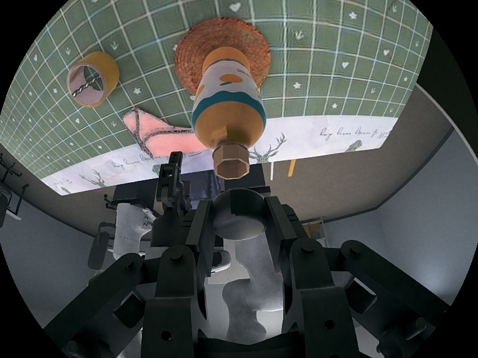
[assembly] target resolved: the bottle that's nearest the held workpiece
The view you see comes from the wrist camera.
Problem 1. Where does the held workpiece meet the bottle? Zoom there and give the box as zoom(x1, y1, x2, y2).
zoom(170, 150, 300, 280)
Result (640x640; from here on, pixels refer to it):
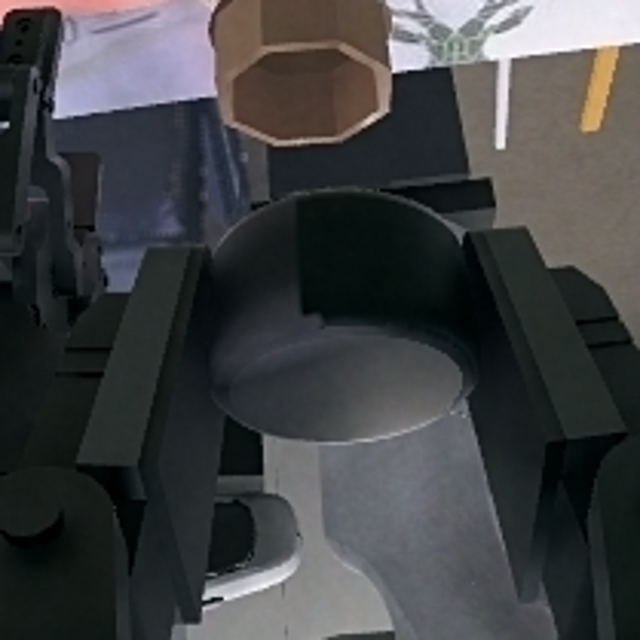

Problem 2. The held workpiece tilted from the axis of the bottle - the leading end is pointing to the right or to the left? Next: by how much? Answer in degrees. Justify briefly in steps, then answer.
Leading end at [336, 263]
10 mm back along its center line: [342, 334]
If it were straight, that would be at [343, 342]
The difference has a component of 0.8 px to the left
At about 8.92 px/mm, that's 0.8 / 8.92 = 0.1 mm
Its back end leans asin(0.1 / 10) = 1° that way, so its leading end points to the right
Answer: Right, 1°

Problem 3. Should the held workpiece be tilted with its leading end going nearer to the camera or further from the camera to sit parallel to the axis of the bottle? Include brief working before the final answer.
If it were straight, the held workpiece would be seen about 66° from end-on
It's seen about 53° from end-on
Its back end leans 66 - 53 = 13° nearer to the camera, so its leading end points further from the camera
Answer: Nearer

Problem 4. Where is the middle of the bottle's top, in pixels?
[304, 98]

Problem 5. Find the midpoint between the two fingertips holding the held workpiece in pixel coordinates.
[342, 337]

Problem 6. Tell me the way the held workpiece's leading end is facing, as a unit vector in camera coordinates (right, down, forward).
[-0.06, -0.71, 0.70]

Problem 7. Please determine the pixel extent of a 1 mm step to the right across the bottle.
7.5

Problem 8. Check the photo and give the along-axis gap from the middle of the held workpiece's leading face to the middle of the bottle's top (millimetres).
24.3 mm

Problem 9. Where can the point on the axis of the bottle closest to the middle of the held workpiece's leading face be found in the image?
[315, 265]

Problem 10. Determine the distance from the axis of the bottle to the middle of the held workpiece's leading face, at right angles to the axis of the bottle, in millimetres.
2.6 mm
